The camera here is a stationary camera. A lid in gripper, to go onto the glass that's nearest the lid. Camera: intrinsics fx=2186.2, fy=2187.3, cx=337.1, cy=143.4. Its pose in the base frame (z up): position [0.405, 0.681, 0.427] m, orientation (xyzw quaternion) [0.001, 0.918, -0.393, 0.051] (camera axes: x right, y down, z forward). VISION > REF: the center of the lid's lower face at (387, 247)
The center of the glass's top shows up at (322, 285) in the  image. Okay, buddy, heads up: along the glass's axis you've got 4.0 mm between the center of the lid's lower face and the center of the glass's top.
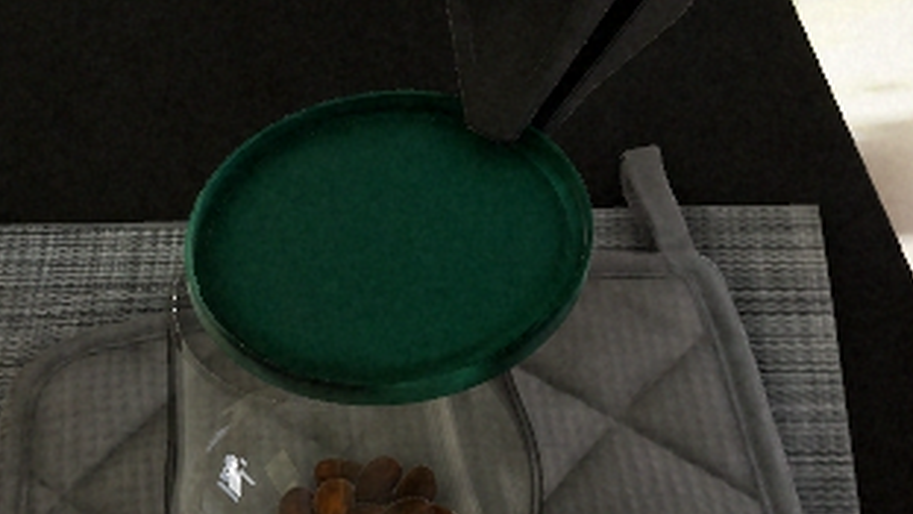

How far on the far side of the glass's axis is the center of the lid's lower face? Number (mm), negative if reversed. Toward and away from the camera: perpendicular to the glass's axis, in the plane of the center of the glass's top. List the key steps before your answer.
Leading end at (387, 247), glass at (322, 285)
Gap along the axis ≈ 4.0 mm
Pushed straight on, it lands at (388, 260)
Its miss has a component of 16.4 px to the far side
Scale that way ≈ 3.3 px/mm
Offset = 16.4 / 3.3 = 5.0 mm
=> 5.0

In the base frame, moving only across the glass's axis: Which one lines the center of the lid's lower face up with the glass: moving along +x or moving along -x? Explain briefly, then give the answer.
Move right ≈ -15.1 mm, along [-0.99, -0.13, 0.00]
Move to the far side ≈ -5.0 mm, along [0.13, -0.99, 0.00]
x: -15.1 × -0.99 + -5.0 × 0.13 = 14.3 mm
=> +x

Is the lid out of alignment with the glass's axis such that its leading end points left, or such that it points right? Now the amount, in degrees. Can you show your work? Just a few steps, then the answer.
Leading end at (387, 247)
10 mm back along its center line: (382, 215)
If it were straight, that would be at (383, 216)
The difference has a component of 0.8 px left
At about 4.6 px/mm, that's 0.8 / 4.6 = 0.2 mm
Its top leans asin(0.2 / 10) = 1° that way, so its leading end points right
=> right, 1 degree

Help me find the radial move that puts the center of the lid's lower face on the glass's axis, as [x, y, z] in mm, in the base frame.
[14.3, 6.8, 0.0]

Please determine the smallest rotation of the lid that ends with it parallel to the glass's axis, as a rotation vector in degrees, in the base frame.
[-1, -1, 0]

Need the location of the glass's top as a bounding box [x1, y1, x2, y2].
[165, 173, 480, 407]

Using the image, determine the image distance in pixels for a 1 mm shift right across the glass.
4.5

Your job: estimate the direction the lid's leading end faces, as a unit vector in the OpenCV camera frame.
[0.11, 0.73, 0.67]

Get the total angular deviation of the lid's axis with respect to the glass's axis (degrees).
1 degree

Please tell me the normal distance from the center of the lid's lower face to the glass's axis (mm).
15.9 mm
